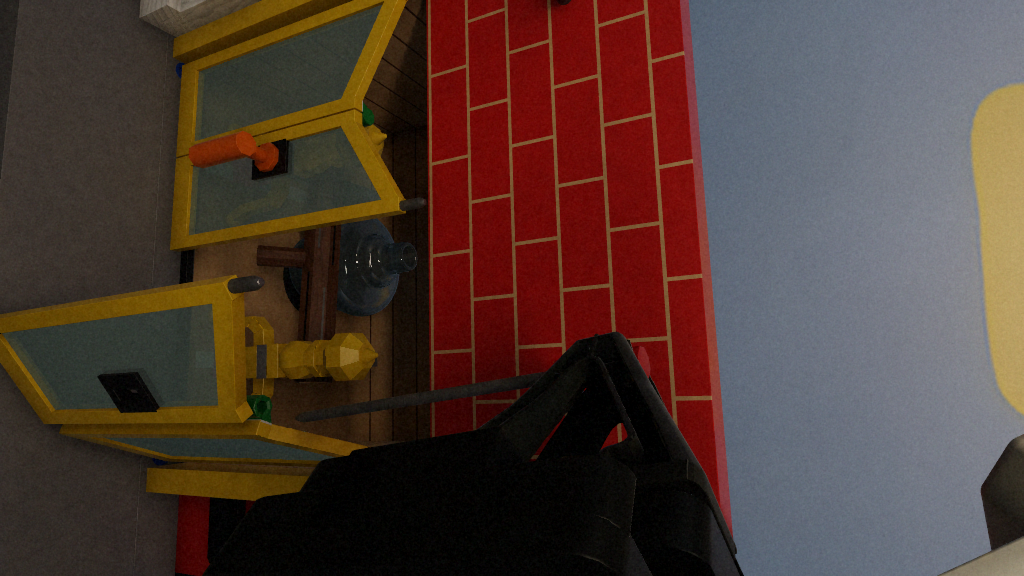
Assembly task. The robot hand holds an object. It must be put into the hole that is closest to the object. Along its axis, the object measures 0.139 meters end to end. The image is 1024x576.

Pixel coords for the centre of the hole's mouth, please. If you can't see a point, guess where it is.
x=263, y=406

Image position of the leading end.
x=296, y=418

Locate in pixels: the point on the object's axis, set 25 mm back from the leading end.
x=344, y=410

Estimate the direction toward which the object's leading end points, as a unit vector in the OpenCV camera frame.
[-0.86, 0.21, 0.47]

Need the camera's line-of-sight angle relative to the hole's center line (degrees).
41

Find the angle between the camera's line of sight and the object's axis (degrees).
41

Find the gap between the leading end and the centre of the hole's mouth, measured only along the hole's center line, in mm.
16

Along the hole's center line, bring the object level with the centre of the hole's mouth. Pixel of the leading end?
x=267, y=418

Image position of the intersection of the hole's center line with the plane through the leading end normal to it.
x=292, y=406

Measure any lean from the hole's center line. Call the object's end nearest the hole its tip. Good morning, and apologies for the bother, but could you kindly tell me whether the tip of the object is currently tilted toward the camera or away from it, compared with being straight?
Away

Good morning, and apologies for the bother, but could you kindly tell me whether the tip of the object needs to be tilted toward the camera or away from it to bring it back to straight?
Toward

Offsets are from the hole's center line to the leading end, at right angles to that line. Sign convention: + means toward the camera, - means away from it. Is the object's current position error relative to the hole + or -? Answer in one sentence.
The error is -.

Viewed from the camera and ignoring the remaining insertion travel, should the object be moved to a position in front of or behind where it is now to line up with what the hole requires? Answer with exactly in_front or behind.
in_front

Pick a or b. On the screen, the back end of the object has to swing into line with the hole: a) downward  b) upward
a
